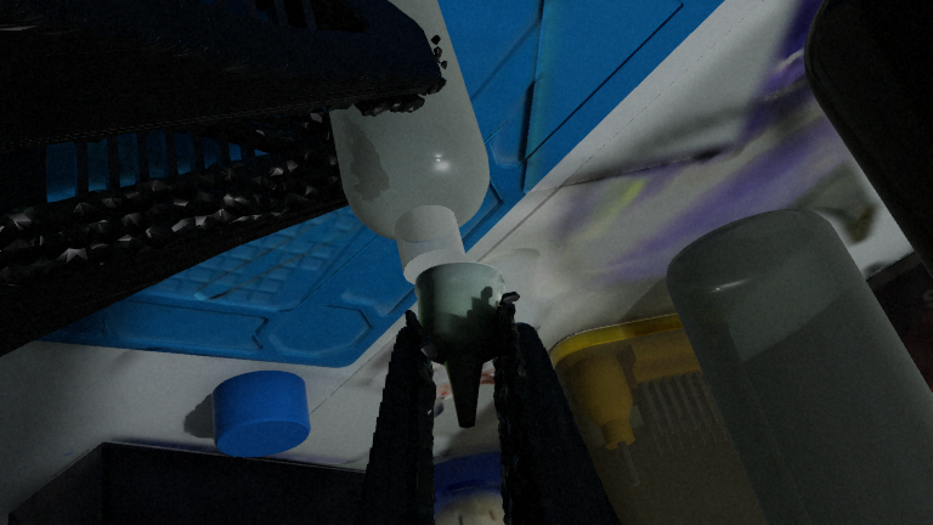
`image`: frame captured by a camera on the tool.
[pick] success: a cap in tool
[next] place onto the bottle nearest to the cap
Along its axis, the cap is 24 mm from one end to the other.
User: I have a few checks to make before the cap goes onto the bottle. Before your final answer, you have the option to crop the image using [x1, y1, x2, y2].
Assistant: [350, 130, 640, 420]
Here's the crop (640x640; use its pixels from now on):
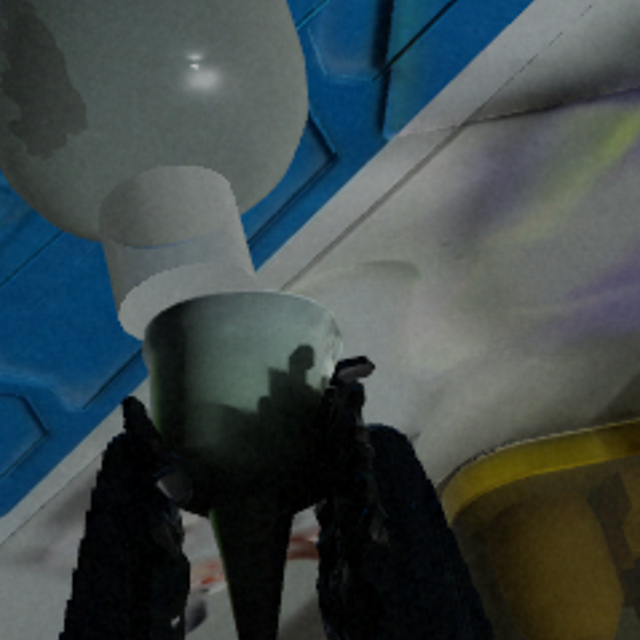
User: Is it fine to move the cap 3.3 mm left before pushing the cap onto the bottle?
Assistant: Not yet. Swing the cap's rear end 10.2 deg right and 4.9 deg toward the camera, pivoting on its leading end. Then make that move, and guide it straight on.
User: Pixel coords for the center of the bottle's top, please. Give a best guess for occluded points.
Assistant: [188, 304]
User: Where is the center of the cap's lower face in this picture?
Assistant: [241, 334]
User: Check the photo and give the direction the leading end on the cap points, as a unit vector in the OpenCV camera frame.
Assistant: [-0.06, -0.89, 0.45]
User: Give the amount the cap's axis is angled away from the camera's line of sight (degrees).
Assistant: 64.4 deg
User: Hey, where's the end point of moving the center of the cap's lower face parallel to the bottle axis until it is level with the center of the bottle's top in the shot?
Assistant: [230, 292]
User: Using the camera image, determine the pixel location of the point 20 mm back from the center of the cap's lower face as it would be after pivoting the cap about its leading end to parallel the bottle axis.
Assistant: [306, 579]
